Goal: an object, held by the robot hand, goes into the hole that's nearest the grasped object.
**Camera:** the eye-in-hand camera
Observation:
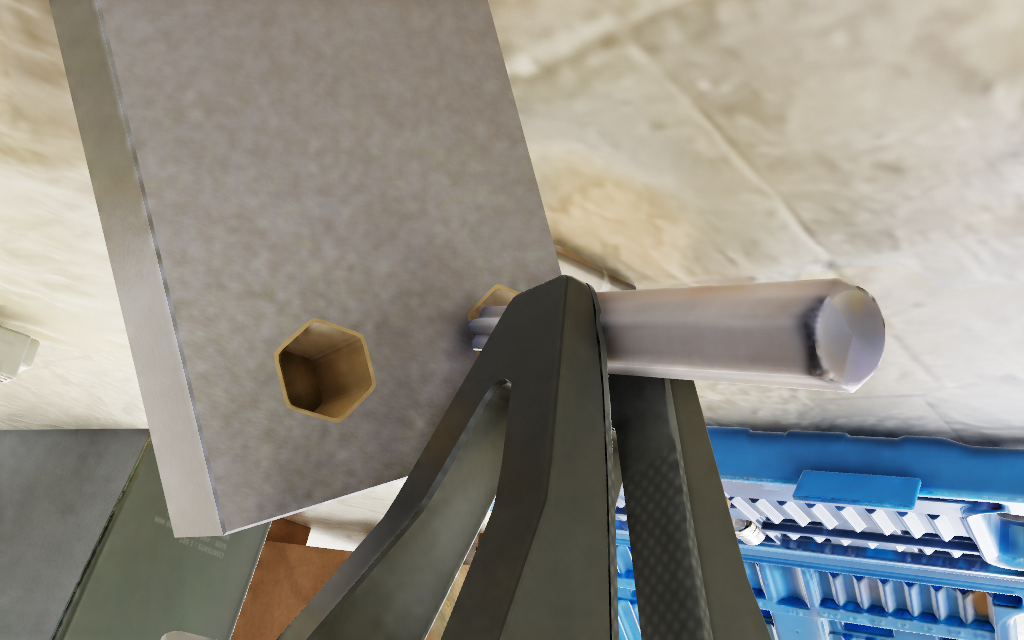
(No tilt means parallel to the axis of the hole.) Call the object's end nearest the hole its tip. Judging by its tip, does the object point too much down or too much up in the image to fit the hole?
up

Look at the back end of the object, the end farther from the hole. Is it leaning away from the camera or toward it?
Toward it

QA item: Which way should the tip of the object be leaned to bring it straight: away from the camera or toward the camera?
The tip should be leaned 7° toward the camera.

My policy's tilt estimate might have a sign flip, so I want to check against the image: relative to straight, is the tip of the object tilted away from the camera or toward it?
The tip is tilted away from the camera.

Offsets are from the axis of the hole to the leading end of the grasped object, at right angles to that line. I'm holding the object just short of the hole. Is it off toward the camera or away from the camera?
It's off toward the camera.
